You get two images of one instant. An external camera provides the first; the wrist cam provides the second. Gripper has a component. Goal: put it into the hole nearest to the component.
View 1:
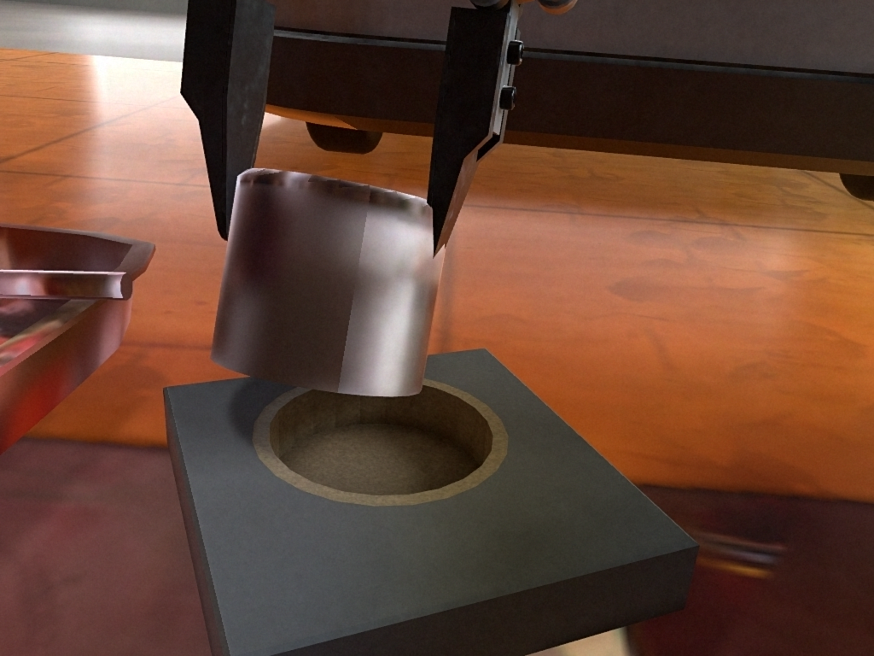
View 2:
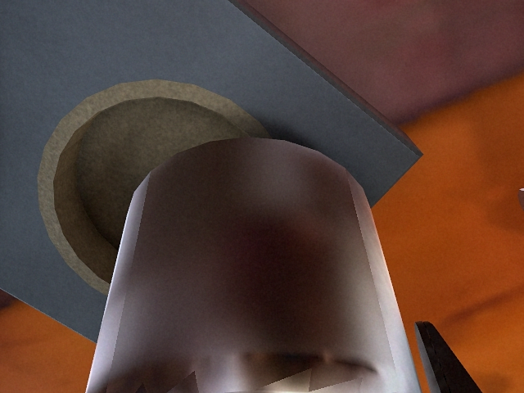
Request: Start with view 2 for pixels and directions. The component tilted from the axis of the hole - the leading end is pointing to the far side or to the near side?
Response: Near side
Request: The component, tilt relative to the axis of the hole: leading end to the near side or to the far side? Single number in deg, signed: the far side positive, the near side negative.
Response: -18
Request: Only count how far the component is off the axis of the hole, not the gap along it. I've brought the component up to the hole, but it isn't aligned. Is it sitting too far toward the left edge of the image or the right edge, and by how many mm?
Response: The right edge, 19.6 mm
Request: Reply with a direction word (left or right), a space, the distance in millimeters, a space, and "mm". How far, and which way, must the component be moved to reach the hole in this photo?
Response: left 19.6 mm
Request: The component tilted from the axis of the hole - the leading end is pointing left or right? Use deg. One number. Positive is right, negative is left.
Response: -9
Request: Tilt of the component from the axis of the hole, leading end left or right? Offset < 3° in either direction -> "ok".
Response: Left
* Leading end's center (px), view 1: [317, 372]
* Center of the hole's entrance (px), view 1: [381, 429]
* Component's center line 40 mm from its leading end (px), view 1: [344, 214]
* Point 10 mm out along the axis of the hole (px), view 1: [383, 393]
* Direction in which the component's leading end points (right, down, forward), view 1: [-0.18, 0.98, 0.07]
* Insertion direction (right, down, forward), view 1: [-0.06, 0.92, 0.39]
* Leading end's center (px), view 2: [250, 234]
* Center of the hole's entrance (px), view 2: [167, 210]
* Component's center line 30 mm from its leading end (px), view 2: [252, 362]
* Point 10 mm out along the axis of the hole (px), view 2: [158, 230]
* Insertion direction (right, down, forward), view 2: [0.03, -0.40, 0.91]
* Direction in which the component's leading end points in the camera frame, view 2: [-0.03, -0.69, 0.72]
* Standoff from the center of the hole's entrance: 9.3 mm
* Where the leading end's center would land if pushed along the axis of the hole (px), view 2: [252, 215]
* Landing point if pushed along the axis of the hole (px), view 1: [317, 404]
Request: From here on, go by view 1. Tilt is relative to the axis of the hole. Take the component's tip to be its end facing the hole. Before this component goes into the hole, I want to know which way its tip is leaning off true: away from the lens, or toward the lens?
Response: Toward the lens
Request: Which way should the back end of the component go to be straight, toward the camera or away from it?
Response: Toward the camera, by 18°.
